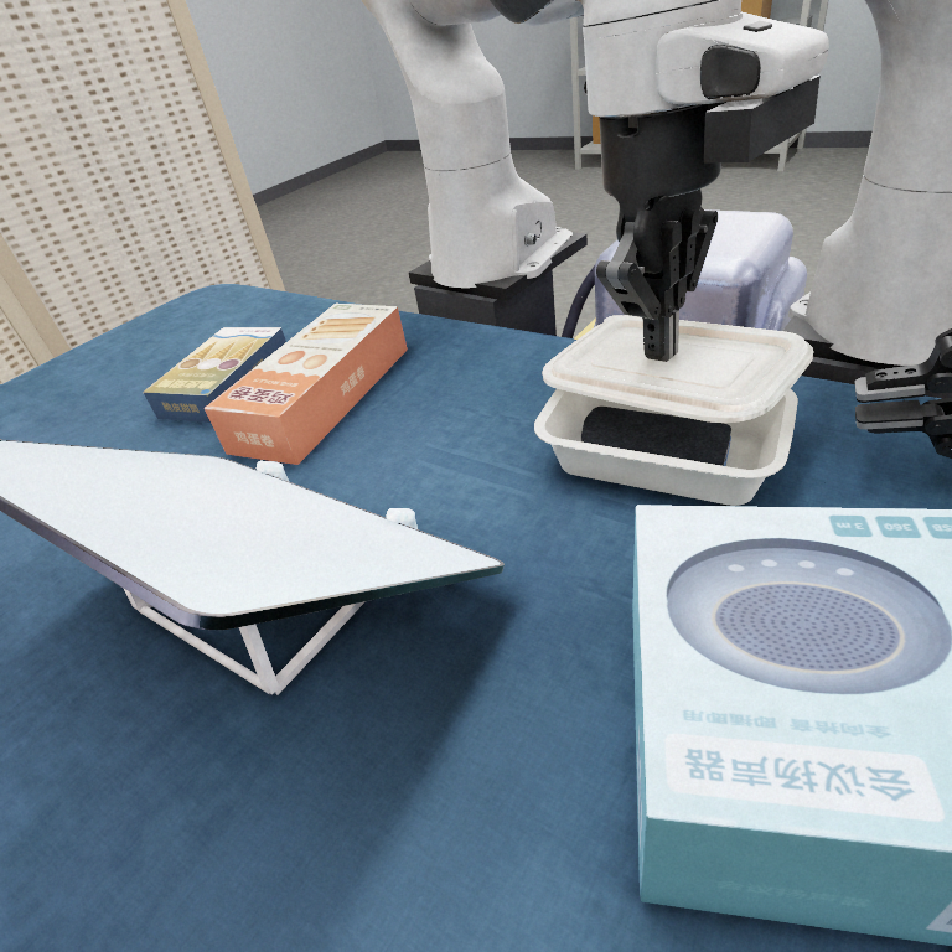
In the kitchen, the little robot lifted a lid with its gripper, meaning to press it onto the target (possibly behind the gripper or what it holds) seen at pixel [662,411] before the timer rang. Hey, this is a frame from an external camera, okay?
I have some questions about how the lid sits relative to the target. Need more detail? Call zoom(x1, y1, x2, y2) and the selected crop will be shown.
zoom(480, 130, 940, 590)
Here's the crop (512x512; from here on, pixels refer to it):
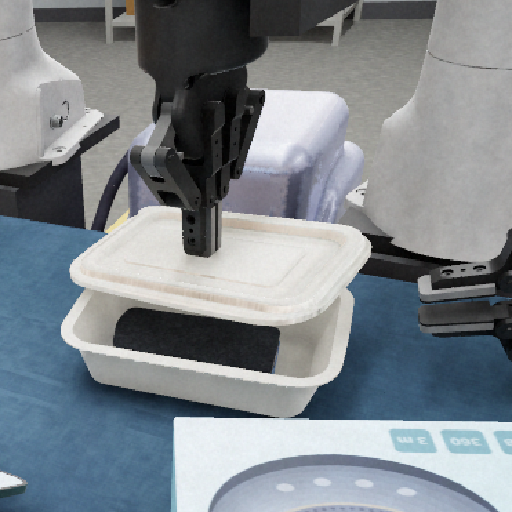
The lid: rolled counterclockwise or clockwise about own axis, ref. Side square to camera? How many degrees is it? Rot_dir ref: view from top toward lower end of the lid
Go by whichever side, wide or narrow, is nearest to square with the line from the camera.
Clockwise, 30 degrees
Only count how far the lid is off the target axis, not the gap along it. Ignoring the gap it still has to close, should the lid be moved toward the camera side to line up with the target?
Yes
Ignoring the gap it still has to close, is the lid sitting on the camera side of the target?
No
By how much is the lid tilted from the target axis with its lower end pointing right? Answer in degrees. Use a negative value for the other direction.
5
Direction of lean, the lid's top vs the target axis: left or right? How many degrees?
Left, 5 degrees
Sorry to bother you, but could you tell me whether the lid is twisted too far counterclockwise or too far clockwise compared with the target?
Clockwise
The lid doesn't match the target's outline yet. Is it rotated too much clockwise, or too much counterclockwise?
It's rotated too much clockwise.
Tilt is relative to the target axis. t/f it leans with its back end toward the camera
false
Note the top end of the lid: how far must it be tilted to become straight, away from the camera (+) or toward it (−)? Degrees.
-2°
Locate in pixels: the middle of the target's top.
(203, 312)
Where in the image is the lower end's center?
(210, 260)
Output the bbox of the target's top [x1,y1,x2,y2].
[63, 259, 353, 384]
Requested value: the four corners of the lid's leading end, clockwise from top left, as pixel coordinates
(50, 281), (147, 208), (388, 237), (303, 336)
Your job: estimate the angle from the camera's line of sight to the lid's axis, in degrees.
63 degrees
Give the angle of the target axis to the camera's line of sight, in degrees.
56 degrees
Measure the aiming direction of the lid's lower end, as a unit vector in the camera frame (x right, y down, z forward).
[0.21, 0.80, 0.57]
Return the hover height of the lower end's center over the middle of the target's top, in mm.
25 mm
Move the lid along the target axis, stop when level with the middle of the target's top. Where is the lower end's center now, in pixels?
(208, 290)
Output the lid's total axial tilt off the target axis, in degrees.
6 degrees
